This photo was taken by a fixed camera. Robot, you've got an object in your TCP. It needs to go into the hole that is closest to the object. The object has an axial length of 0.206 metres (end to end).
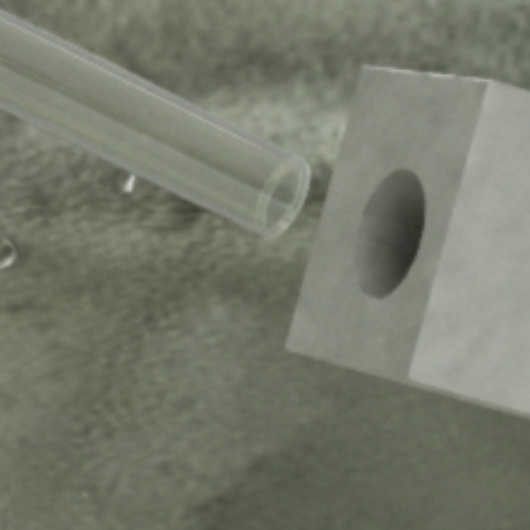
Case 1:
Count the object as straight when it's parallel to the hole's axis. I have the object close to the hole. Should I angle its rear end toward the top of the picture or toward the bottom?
Bottom
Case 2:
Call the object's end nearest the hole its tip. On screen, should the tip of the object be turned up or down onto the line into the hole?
up
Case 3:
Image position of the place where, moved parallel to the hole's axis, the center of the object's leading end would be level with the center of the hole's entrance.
(410,236)
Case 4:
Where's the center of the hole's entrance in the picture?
(389,233)
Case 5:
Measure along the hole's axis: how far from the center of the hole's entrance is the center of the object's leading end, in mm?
17 mm
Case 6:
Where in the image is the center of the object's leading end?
(286,198)
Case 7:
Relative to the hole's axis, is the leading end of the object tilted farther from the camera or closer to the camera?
Closer
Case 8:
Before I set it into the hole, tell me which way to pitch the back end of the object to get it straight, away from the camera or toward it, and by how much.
Toward the camera by 3°
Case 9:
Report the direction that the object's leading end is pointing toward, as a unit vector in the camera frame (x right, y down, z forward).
[0.80, 0.40, 0.44]
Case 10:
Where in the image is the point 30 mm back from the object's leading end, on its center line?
(63,89)
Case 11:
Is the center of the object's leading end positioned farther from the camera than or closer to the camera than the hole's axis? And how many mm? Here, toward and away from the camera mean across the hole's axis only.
Closer, 5 mm
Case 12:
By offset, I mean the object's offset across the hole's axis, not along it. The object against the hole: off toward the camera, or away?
toward the camera
